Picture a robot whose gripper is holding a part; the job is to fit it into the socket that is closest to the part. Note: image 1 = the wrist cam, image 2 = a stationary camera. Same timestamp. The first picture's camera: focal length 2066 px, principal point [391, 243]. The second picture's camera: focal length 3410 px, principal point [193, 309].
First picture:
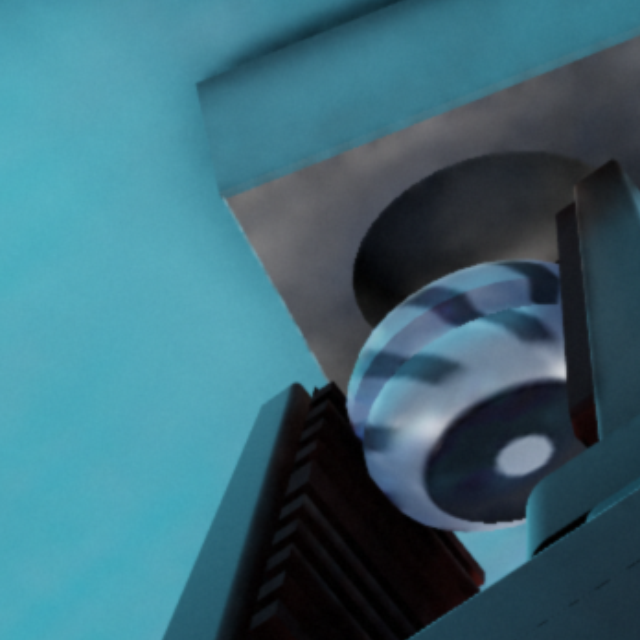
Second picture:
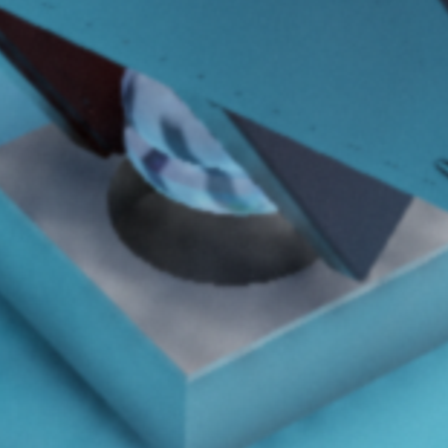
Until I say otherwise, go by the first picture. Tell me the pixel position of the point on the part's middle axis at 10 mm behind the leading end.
[516, 436]

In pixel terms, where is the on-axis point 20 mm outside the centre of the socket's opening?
[557, 446]

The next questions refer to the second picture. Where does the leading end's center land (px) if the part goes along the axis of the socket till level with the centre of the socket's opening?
[240, 225]

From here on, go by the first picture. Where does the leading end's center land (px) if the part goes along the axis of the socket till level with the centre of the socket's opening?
[451, 268]

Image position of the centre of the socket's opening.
[493, 260]

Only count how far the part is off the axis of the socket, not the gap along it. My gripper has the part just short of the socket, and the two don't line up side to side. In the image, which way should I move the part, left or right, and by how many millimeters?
Right, 3.5 mm

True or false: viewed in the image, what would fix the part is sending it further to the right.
True

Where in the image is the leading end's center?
[475, 342]

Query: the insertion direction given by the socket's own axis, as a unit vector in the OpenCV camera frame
[-0.20, -0.68, 0.70]

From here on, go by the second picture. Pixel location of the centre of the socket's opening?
[227, 201]

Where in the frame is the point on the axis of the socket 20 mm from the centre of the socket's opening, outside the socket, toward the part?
[232, 43]

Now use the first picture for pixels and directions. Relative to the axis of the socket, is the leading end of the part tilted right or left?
left

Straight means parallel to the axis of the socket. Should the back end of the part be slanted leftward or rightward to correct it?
It should be slanted leftward.

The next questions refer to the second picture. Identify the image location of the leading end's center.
[243, 160]

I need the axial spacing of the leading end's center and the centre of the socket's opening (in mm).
8.4

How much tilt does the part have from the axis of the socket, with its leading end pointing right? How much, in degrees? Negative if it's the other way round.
1.8

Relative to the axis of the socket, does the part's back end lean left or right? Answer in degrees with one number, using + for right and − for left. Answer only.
-1.8

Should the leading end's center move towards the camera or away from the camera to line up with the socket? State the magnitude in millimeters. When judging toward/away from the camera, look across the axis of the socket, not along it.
3.2 mm away

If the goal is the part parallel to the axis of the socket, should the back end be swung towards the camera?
yes

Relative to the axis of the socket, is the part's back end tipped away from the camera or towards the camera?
away

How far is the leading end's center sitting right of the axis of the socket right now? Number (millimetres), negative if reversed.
1.4
